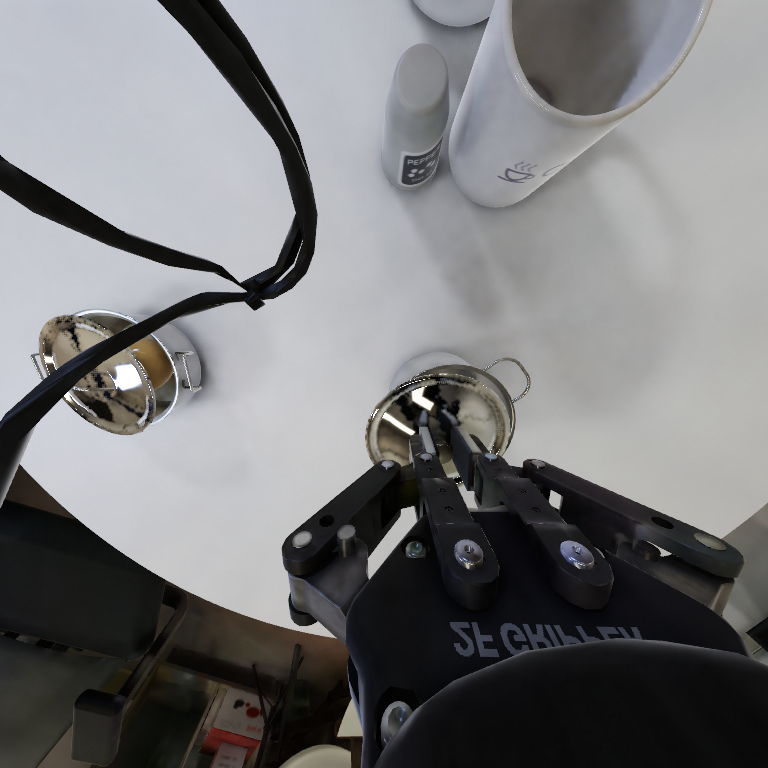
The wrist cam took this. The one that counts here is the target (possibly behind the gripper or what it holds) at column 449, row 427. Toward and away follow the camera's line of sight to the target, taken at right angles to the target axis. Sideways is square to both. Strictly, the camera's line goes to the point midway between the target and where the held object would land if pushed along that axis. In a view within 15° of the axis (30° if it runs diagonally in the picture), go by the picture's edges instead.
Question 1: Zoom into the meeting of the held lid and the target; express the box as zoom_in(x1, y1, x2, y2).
zoom_in(290, 270, 570, 550)
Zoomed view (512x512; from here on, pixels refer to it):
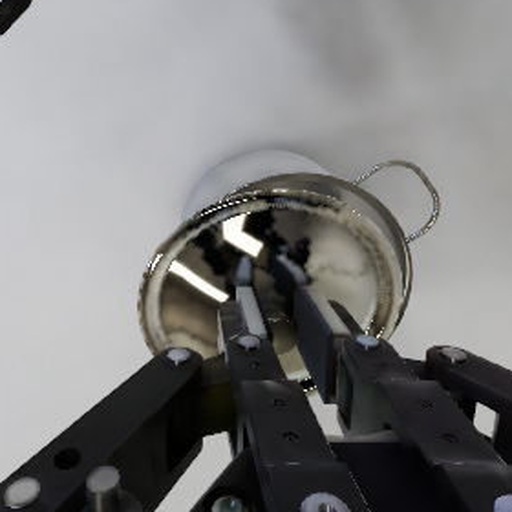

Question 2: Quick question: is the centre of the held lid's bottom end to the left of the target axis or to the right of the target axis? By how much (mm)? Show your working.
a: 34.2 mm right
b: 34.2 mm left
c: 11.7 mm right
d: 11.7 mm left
Leading end at (266, 305), target at (292, 288)
Gap along the axis ≈ 9.7 mm
Pushed straight on, it lands at (262, 293)
Its miss has a component of 29.5 px left
Scale that way ≈ 2.53 px/mm
Offset = 29.5 / 2.53 = 11.7 mm
So: d

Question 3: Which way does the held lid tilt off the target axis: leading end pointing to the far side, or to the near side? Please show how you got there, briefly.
Leading end at (266, 305)
10 mm back along its center line: (271, 322)
If it were straight, that would be at (271, 319)
The difference has a component of 3.3 px to the far side
At about 2.47 px/mm, that's 3.3 / 2.47 = 1.3 mm
Its tail end leans asin(1.3 / 10) = 7° that way, so its leading end points to the near side
So: near side

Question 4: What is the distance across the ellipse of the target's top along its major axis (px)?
241 px

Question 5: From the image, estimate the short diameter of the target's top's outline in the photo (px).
212 px

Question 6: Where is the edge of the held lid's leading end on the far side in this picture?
(302, 381)

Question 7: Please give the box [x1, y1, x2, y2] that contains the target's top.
[174, 173, 412, 388]

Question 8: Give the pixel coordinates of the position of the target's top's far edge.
(331, 381)

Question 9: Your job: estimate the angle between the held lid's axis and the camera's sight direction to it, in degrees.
38°

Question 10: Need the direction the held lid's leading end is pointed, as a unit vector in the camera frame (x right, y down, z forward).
[0.00, -0.42, 0.91]

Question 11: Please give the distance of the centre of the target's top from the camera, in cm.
19.3 cm

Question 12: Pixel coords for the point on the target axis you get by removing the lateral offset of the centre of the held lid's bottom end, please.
(298, 300)
